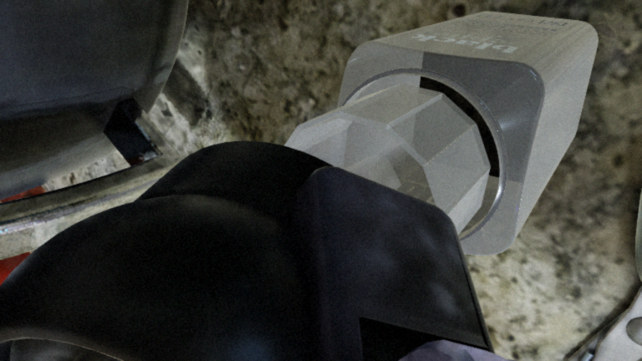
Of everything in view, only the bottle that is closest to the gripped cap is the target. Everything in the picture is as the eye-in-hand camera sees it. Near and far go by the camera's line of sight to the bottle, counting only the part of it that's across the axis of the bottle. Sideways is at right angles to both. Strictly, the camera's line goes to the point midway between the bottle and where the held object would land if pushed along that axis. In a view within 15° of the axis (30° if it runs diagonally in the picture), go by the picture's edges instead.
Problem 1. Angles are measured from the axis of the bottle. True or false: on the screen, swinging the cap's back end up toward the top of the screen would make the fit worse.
False
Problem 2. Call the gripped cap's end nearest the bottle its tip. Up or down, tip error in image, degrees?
Up 14.3°
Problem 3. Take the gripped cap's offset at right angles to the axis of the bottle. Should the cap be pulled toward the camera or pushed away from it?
pushed
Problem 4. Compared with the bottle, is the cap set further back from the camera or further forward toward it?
Further forward
